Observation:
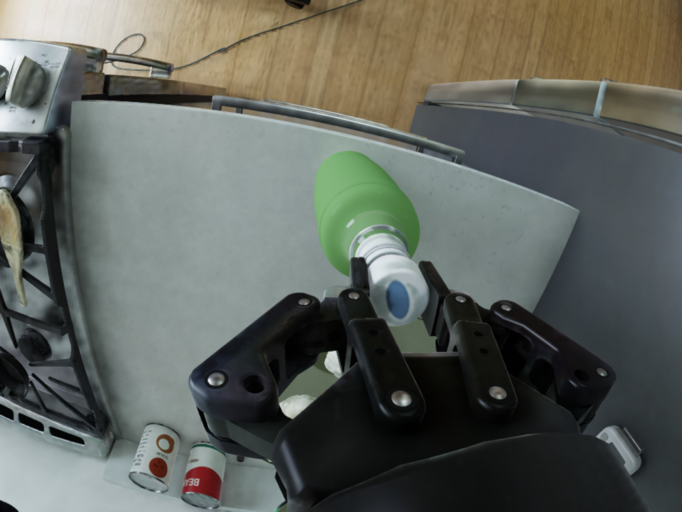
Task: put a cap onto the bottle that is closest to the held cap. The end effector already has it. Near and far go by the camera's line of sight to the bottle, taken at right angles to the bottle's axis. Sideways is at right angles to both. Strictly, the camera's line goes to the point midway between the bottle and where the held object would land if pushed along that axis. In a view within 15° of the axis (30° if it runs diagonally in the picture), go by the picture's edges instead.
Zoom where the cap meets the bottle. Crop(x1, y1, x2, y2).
crop(330, 220, 430, 320)
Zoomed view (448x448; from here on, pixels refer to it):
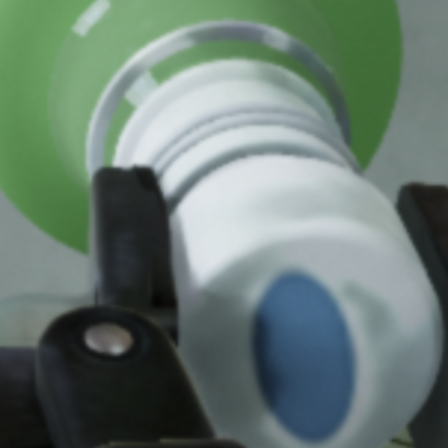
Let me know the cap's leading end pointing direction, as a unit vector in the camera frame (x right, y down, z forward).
[-0.01, -0.39, 0.92]
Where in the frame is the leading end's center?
(280, 282)
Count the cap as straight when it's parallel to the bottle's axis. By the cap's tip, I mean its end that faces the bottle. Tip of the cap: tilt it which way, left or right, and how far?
3.0° to the left
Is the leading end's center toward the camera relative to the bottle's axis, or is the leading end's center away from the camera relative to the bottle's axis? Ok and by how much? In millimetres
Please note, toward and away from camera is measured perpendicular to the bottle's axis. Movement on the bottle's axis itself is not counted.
Away, 3.1 mm
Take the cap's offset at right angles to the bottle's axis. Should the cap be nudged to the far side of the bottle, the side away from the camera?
No
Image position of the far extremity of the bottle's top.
(300, 332)
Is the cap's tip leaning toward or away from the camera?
It's leaning away from the camera.
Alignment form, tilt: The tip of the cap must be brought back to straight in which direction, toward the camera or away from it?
The tip must be brought back 4.9° toward the camera.
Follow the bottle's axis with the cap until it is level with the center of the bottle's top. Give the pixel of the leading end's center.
(273, 266)
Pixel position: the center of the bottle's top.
(262, 245)
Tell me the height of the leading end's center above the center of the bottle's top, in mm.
3.6 mm
